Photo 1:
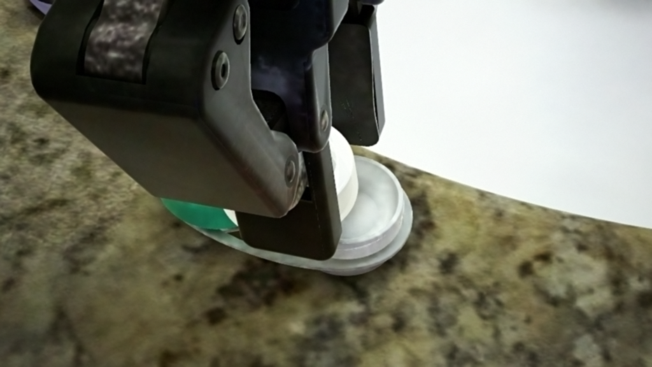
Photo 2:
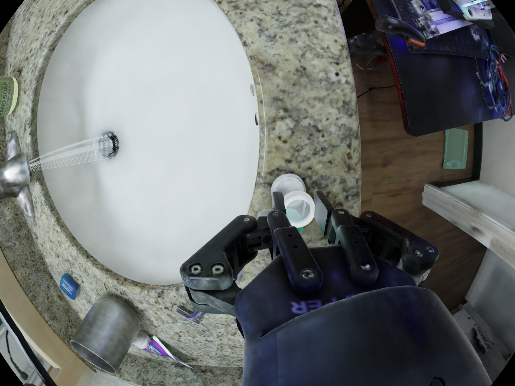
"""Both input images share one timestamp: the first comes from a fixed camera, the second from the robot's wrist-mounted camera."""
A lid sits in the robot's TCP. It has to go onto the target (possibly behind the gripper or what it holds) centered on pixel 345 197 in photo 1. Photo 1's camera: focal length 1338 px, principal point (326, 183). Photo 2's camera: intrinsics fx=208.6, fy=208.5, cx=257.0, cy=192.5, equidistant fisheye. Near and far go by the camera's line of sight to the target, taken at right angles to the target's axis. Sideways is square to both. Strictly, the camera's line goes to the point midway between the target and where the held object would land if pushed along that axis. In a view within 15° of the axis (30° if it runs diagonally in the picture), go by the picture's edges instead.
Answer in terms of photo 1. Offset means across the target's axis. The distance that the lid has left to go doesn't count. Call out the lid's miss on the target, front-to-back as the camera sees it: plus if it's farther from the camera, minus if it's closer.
-1.8 mm

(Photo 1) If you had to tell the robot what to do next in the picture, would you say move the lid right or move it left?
I'd say move it right.

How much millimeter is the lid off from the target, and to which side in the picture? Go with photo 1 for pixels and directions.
13.1 mm to the left
